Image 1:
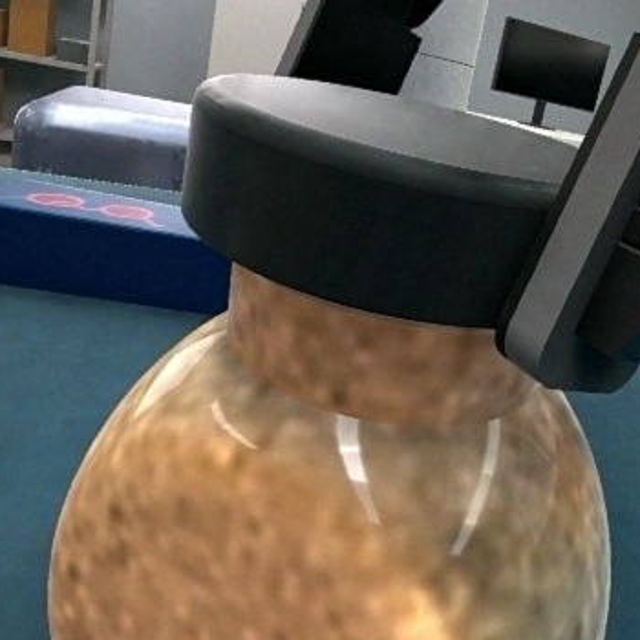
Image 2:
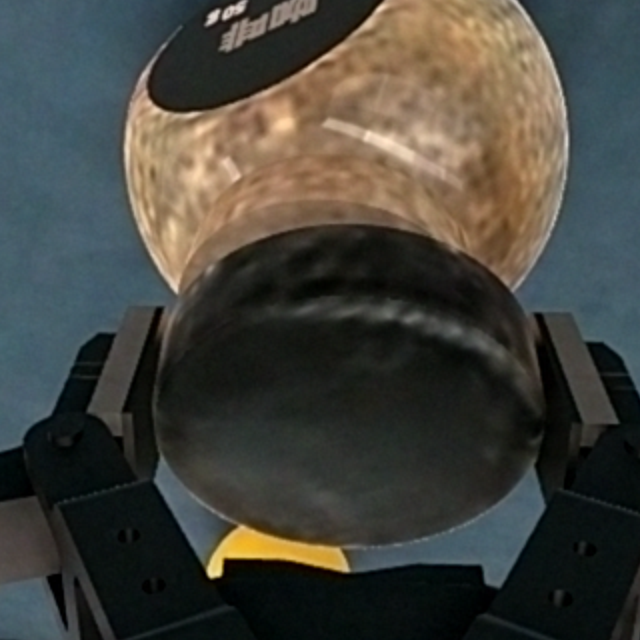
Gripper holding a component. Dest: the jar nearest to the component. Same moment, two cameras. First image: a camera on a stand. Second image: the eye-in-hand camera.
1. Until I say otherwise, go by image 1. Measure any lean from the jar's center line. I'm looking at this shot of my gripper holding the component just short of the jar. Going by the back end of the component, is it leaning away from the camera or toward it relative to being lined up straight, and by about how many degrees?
Toward the camera, 3°

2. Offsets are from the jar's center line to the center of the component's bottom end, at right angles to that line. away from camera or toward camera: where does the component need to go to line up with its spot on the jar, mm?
away from camera, 5.6 mm

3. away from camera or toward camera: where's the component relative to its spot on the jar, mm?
toward camera, 5.6 mm

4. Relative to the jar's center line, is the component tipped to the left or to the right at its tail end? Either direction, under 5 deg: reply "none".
none
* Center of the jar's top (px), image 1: [406, 260]
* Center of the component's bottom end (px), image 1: [409, 229]
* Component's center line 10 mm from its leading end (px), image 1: [423, 167]
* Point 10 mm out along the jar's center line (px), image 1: [418, 203]
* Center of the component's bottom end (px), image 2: [346, 365]
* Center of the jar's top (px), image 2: [326, 321]
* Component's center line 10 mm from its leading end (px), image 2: [346, 409]
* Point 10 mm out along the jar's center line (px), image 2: [322, 361]
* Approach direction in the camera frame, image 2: [0.11, -0.64, 0.76]
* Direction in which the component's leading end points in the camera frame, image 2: [0.05, -0.66, 0.75]
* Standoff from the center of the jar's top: 6.7 mm
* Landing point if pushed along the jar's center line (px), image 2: [348, 339]
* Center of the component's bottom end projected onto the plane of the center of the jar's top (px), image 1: [401, 270]
